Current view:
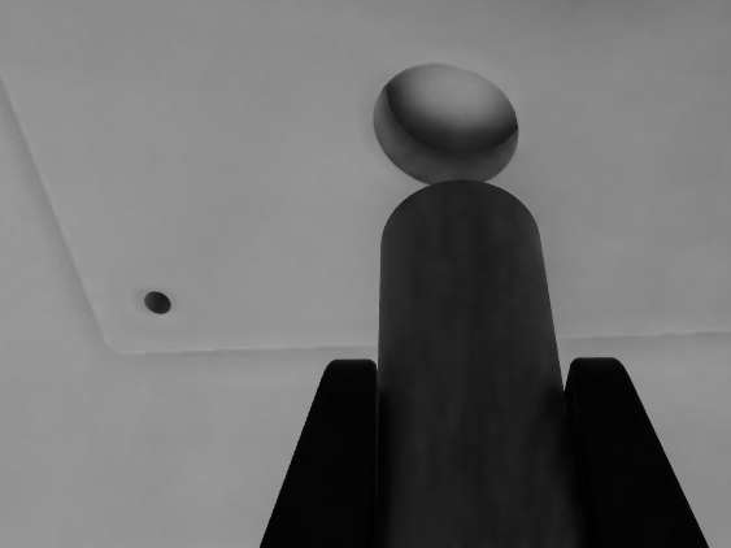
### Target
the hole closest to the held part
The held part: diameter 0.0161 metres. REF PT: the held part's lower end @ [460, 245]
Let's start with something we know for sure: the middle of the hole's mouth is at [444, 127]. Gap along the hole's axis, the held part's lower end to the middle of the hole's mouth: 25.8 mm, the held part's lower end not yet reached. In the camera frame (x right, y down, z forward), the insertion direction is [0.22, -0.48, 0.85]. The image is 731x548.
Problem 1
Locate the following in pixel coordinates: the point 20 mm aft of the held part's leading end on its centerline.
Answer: [468, 373]
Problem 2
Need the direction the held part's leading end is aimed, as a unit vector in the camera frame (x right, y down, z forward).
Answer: [0.02, -0.44, 0.90]
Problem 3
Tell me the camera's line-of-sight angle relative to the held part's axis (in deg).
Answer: 34
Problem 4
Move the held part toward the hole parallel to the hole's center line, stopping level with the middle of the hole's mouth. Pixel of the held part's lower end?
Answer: [497, 112]
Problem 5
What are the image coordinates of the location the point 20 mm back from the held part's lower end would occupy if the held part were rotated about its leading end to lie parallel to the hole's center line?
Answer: [423, 379]
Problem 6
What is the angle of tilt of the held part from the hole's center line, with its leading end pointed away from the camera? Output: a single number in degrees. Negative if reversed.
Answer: 6
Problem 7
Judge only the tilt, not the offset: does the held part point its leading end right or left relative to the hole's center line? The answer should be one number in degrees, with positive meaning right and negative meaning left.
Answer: -11
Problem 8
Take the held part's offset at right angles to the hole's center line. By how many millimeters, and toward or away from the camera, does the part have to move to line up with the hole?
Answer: 4.1 mm away from the camera.
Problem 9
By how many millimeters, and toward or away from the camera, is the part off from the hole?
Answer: 4.1 mm toward the camera.
